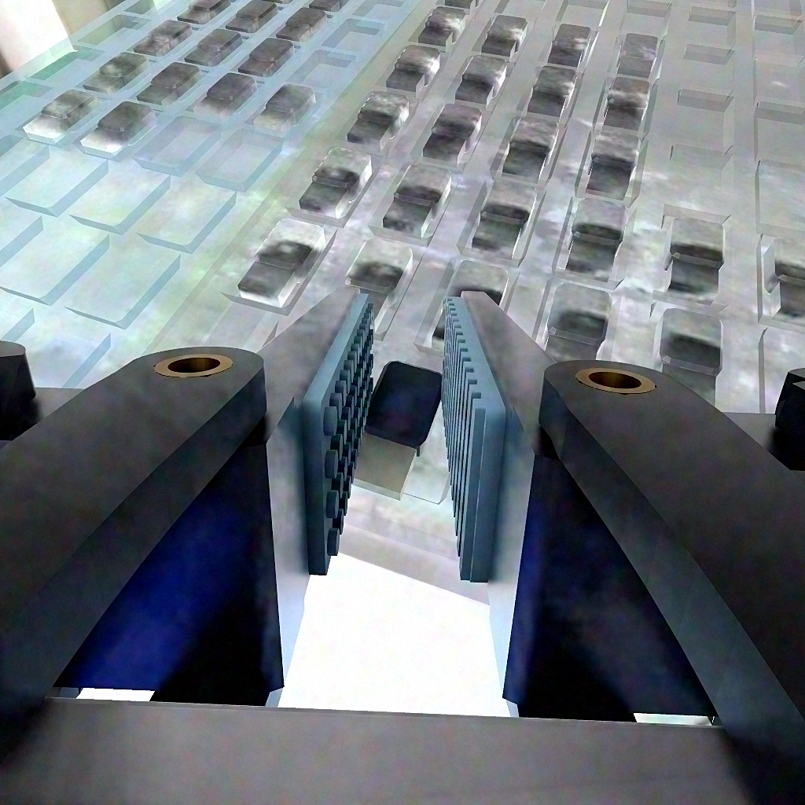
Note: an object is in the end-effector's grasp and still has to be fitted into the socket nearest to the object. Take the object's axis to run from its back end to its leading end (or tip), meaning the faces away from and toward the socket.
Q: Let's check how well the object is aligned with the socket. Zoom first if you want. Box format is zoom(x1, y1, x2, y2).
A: zoom(250, 280, 570, 600)
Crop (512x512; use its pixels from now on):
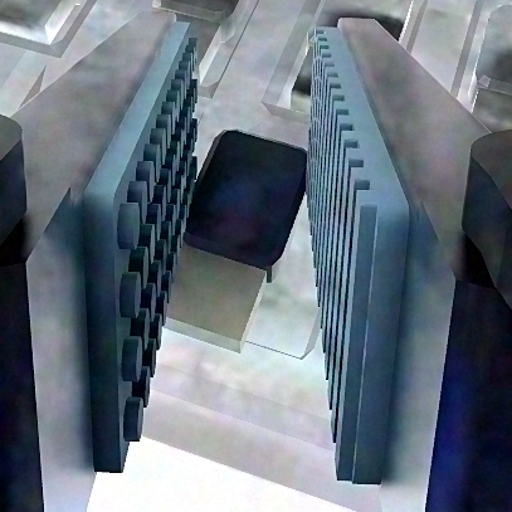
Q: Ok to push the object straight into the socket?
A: Not yet. Swing the object's back end 4° farther from the camera, pivoting on its leading end. Shift the object 6.0 mm right and 3.6 mm farther from the camera. Then push it straight in.
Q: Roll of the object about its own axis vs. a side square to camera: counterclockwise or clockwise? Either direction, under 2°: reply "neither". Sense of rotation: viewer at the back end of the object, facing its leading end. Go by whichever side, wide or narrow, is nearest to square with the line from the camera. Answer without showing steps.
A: Clockwise
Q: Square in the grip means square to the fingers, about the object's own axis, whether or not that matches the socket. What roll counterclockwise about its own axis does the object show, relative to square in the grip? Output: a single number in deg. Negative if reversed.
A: -17
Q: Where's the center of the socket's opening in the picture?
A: [278, 229]
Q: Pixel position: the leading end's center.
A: [234, 247]
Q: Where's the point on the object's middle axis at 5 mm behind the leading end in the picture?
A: [234, 230]
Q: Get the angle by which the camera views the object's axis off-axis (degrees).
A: 26°
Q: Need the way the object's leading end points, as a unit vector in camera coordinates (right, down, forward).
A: [0.00, 0.49, 0.87]
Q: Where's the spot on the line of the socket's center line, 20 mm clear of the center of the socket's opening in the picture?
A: [283, 142]
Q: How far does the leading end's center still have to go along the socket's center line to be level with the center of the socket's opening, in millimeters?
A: 1.2 mm
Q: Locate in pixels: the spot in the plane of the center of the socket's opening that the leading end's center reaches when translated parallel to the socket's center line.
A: [235, 251]
